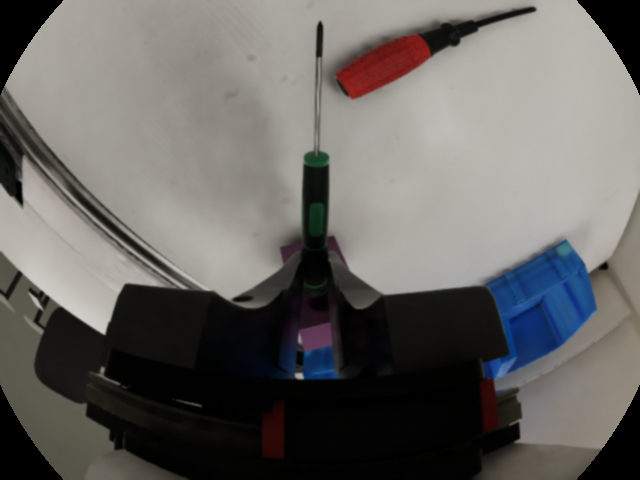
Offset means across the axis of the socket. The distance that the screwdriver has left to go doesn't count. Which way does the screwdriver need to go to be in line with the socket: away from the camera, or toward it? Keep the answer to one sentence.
It needs to go toward the camera.
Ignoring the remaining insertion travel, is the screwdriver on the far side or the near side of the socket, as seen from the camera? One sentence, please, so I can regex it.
It is on the far side.
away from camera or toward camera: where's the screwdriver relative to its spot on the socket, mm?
away from camera, 2.2 mm
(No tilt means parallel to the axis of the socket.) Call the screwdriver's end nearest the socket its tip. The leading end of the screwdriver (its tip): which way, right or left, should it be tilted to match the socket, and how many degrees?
Right, 3°
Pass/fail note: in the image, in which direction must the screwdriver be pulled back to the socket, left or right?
Right
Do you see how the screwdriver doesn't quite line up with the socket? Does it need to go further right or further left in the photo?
It needs to go further right.
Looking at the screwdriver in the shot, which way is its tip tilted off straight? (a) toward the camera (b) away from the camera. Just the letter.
b
